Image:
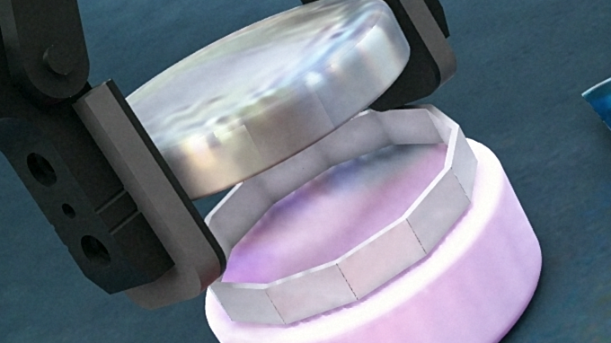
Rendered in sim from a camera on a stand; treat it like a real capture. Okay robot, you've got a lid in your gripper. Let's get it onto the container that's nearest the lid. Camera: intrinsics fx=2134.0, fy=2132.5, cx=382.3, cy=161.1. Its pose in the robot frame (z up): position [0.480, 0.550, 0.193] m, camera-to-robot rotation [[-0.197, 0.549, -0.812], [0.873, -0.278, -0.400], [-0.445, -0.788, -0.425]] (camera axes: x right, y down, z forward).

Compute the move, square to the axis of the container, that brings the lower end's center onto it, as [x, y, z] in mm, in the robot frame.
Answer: [-1.7, 3.9, 0.0]
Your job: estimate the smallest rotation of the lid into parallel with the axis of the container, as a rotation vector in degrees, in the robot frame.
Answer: [-2, 8, 0]
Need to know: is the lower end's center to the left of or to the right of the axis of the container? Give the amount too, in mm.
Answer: 4.2 mm left
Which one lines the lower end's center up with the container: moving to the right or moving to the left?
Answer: Right
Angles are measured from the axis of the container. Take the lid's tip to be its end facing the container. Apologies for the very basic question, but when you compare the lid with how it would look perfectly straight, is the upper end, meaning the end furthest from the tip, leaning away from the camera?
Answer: Yes
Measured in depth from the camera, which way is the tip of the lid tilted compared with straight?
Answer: Toward the camera
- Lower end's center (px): (256, 125)
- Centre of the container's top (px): (324, 192)
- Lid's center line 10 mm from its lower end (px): (230, 76)
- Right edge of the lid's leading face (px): (408, 44)
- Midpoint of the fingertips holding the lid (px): (302, 177)
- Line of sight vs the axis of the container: 65°
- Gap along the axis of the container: 17.8 mm
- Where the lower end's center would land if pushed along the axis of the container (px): (303, 203)
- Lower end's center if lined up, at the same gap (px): (278, 113)
